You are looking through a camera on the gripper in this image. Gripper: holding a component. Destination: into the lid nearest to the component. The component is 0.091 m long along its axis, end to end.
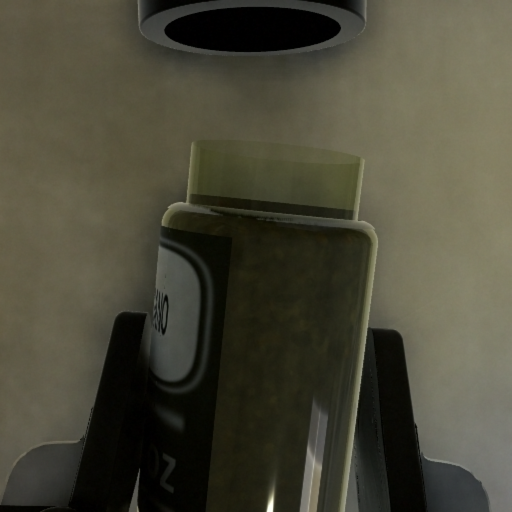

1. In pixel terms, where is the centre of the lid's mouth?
(252, 33)
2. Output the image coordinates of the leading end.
(277, 153)
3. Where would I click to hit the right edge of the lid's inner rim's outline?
(340, 31)
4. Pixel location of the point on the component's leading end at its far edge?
(275, 160)
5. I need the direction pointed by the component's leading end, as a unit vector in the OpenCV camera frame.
[0.10, -0.99, -0.10]
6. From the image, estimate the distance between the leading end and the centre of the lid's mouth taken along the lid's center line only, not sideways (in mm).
24 mm
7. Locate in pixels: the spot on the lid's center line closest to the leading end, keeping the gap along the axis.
(254, 153)
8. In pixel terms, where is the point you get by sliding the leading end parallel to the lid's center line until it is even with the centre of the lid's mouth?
(276, 28)
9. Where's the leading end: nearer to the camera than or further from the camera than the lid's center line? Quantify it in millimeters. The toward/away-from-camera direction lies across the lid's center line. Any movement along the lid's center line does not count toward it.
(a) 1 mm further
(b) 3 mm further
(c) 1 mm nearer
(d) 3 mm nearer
d
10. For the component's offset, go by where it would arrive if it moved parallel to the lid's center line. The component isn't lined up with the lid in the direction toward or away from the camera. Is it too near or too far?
Too near
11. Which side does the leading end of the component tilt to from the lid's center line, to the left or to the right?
right
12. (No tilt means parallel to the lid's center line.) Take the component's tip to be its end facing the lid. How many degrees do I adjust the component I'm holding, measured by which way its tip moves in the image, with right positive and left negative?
-7°
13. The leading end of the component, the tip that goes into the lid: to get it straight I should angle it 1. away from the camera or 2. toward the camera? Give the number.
2
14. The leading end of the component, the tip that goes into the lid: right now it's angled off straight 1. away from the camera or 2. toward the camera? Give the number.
1
